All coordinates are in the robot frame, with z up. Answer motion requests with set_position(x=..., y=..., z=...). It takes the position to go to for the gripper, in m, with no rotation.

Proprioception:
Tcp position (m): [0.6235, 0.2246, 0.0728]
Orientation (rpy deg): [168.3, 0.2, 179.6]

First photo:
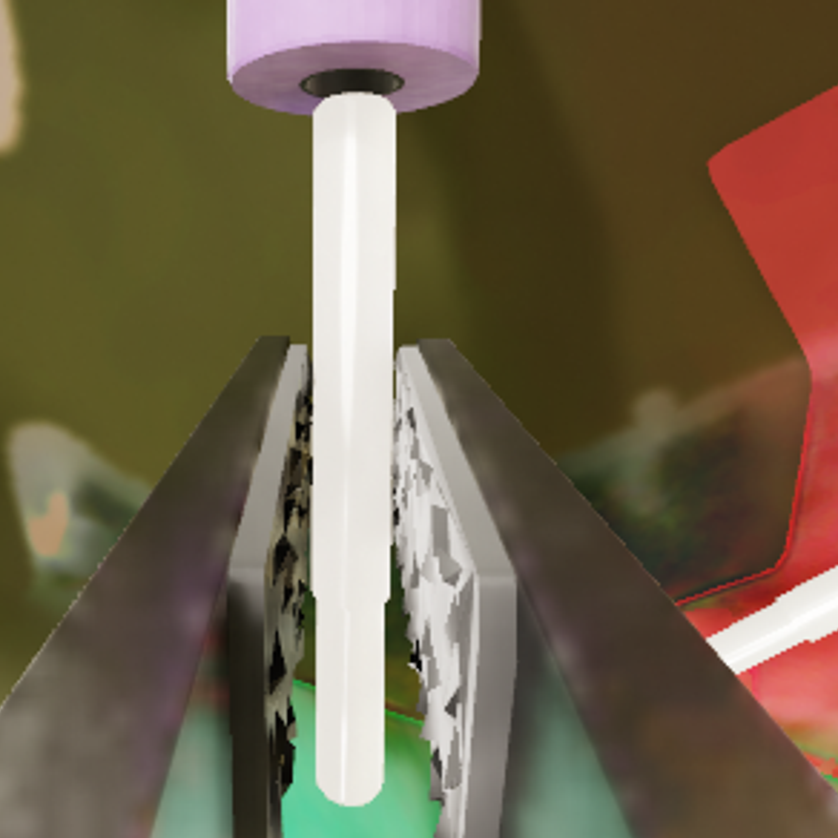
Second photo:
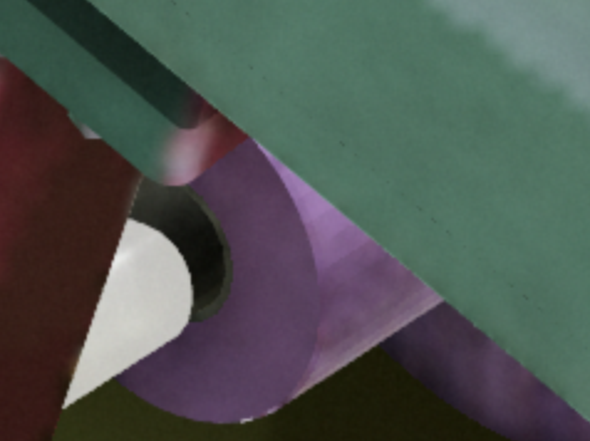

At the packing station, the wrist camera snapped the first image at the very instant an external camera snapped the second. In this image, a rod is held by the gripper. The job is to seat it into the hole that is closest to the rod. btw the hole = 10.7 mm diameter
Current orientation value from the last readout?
[168.3, 0.2, 179.6]
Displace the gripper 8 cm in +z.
set_position(x=0.6235, y=0.2246, z=0.1528)
